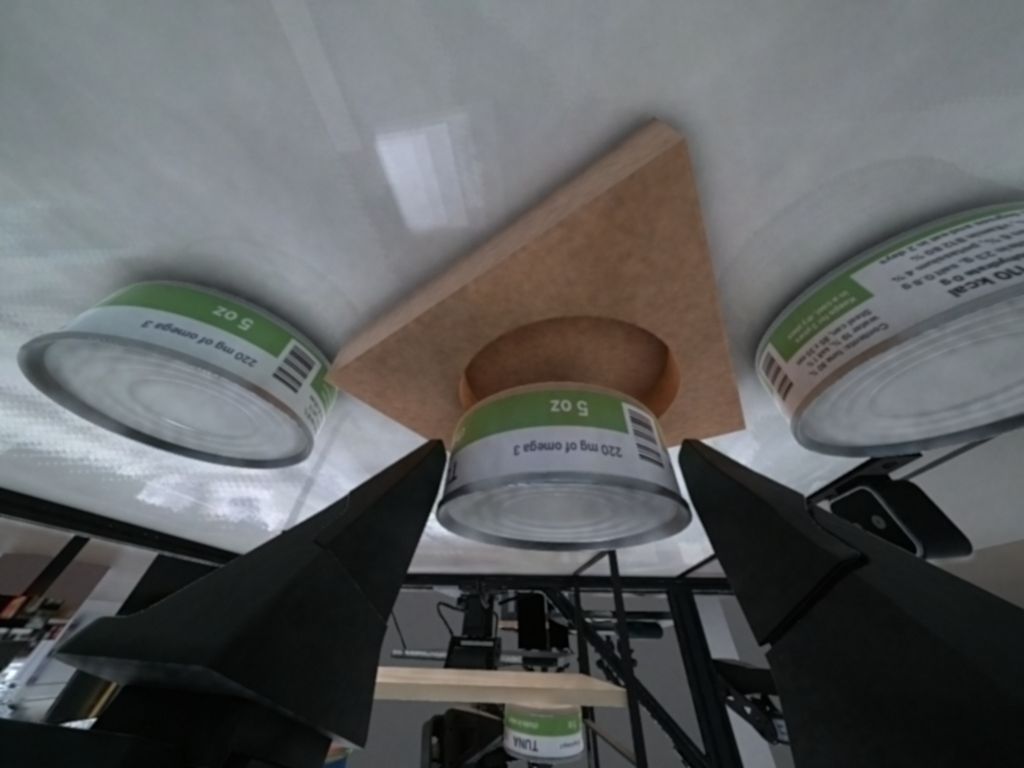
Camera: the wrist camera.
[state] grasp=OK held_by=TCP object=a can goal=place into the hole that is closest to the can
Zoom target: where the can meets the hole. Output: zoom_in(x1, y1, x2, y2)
zoom_in(390, 190, 860, 660)
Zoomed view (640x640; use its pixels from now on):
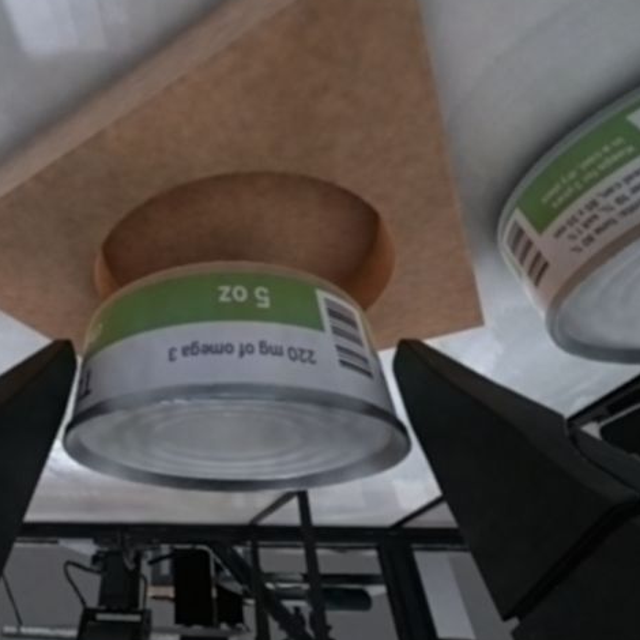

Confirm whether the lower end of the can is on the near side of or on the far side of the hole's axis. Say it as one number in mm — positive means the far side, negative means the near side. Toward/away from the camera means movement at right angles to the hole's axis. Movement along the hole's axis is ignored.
+15.0

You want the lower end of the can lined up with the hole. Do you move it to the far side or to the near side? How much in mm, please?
Near side, 15.0 mm

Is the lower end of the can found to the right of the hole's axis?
No

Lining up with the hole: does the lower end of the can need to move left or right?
Right

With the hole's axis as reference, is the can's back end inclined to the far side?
Yes

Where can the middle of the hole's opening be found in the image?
(238, 288)

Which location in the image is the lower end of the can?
(222, 339)

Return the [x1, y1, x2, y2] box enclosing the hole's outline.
[94, 171, 395, 356]

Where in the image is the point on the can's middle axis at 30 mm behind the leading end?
(227, 440)

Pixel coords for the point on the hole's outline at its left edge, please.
(100, 298)

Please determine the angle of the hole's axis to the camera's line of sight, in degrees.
53°

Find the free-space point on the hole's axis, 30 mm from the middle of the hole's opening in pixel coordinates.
(248, 384)

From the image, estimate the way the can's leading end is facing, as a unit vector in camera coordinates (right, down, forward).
[0.04, -0.78, 0.63]

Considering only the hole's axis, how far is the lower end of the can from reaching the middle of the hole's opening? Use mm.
8.2 mm

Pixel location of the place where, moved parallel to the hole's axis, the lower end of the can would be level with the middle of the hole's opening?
(220, 317)
